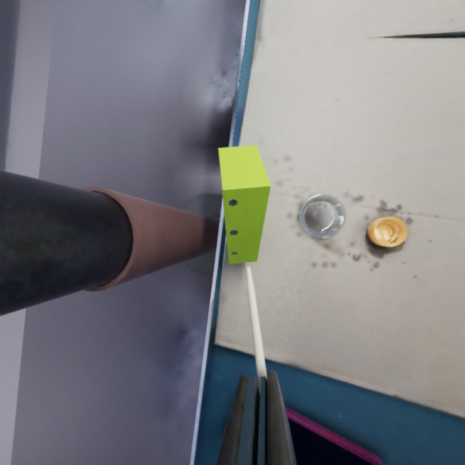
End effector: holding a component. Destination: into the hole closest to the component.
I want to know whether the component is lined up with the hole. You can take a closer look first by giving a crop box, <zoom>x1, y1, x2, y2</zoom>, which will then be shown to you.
<zoom>180, 200, 290, 310</zoom>
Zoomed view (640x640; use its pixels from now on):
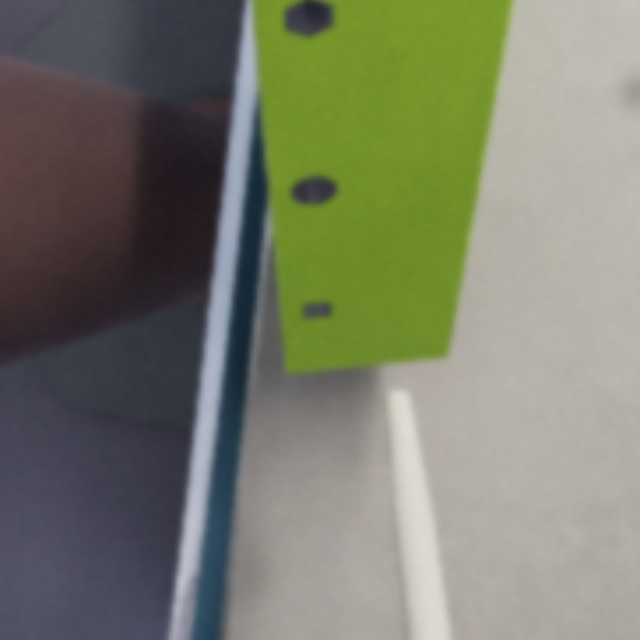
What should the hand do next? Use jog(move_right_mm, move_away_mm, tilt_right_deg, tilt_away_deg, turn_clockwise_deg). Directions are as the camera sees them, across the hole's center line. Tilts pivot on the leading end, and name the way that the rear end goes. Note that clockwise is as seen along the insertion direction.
jog(-6.8, -9.3, 2, 13, 0)
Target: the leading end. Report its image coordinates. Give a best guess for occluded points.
x=396, y=395
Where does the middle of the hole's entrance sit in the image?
x=314, y=190
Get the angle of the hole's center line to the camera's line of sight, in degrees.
54
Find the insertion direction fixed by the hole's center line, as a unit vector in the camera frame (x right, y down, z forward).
[-0.10, -0.80, 0.60]
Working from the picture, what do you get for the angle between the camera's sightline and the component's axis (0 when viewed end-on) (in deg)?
52
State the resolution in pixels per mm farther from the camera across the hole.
4.3
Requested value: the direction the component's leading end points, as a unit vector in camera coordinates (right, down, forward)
[-0.04, -0.65, 0.76]
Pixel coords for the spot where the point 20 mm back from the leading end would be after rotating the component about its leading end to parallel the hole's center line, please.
x=422, y=549
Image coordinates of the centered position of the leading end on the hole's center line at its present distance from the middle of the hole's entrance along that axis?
x=338, y=371
